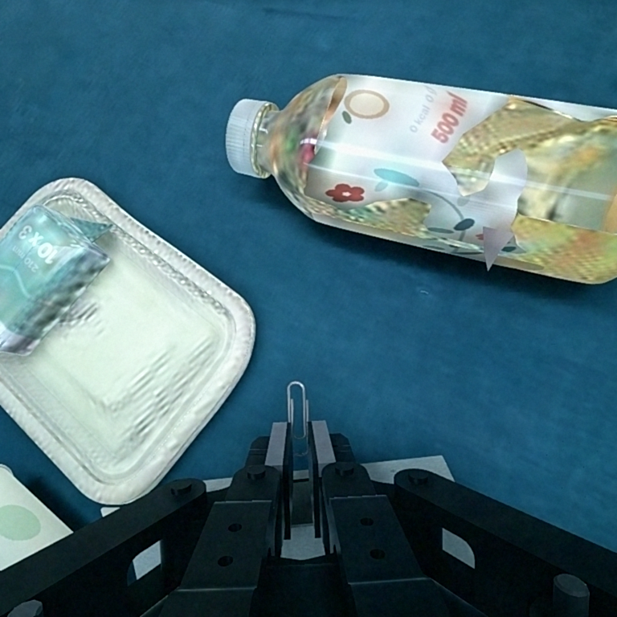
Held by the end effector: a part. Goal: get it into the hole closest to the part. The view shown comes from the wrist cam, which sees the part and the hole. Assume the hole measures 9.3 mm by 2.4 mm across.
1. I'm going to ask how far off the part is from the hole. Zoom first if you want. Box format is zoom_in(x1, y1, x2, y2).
zoom_in(240, 370, 390, 520)
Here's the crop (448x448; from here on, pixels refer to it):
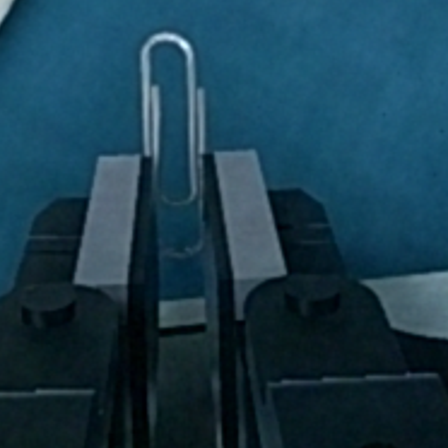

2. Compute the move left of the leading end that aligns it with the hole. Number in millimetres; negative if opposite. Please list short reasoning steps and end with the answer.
Leading end at (178, 258), hole at (172, 331)
Gap along the axis ≈ 11.6 mm
Pushed straight in, it lands at (193, 346)
Its miss has a component of 18.5 px right
Scale that way ≈ 7.92 px/mm
Offset = 18.5 / 7.92 = 2.3 mm
=> 2.3

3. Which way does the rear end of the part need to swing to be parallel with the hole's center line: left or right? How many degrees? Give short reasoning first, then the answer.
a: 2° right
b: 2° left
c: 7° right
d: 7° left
Leading end at (178, 258)
20 mm back along its center line: (173, 101)
If it were straight, that would be at (152, 103)
The difference has a component of 21.5 px right
At about 8.18 px/mm, that's 21.5 / 8.18 = 2.6 mm
Its rear end leans asin(2.6 / 20) = 7° that way, so its leading end points left
=> d

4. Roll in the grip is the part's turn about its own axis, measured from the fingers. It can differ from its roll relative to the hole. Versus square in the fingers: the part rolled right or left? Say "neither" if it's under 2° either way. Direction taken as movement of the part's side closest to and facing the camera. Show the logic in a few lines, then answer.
Across its leading end, its midline runs from (154, 256) to (202, 260)
Square in the fingers, that would run from (153, 259) to (203, 257)
So it's rolled about 17° left
=> Left

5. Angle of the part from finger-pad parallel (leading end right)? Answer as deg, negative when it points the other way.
0

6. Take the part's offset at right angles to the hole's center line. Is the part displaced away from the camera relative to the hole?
No

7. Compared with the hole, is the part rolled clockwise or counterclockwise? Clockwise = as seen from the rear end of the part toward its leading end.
Clockwise

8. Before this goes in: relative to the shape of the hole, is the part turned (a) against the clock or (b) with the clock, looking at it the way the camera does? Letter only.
b
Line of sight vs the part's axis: 65°
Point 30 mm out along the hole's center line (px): (133, 107)
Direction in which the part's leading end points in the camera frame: [0.03, 1.00, 0.09]
